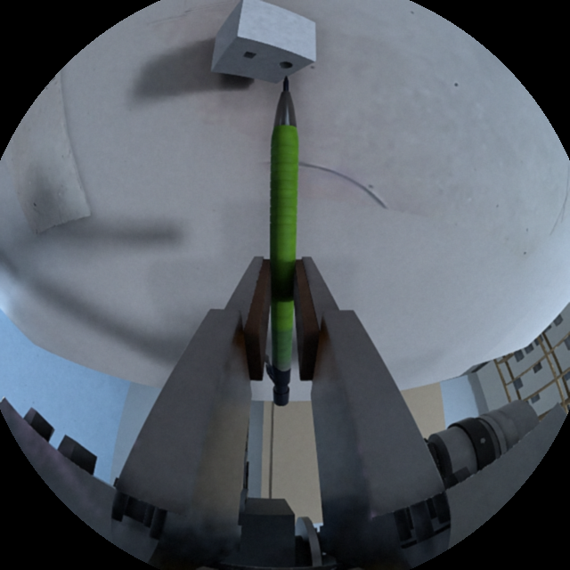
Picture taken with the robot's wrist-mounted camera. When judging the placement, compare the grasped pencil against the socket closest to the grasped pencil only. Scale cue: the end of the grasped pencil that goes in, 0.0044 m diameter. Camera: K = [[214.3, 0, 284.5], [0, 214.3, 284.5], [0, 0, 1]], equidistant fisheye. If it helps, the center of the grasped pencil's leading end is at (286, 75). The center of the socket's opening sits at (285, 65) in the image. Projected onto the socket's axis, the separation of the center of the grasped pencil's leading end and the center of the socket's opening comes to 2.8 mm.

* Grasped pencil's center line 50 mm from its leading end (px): (283, 201)
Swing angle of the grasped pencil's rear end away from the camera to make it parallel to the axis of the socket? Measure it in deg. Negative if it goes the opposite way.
1
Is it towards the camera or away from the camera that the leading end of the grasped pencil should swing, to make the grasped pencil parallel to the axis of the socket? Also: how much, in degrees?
Towards, 1°
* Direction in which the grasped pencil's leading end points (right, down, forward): [0.02, -0.91, -0.41]
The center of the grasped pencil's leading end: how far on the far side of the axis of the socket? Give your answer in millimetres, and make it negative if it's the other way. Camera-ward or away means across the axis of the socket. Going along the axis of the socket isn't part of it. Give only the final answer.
4.0
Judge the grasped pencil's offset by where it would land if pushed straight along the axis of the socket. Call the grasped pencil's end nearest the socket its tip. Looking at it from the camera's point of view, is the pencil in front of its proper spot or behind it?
behind
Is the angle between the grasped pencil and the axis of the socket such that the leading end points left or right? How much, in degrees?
0°
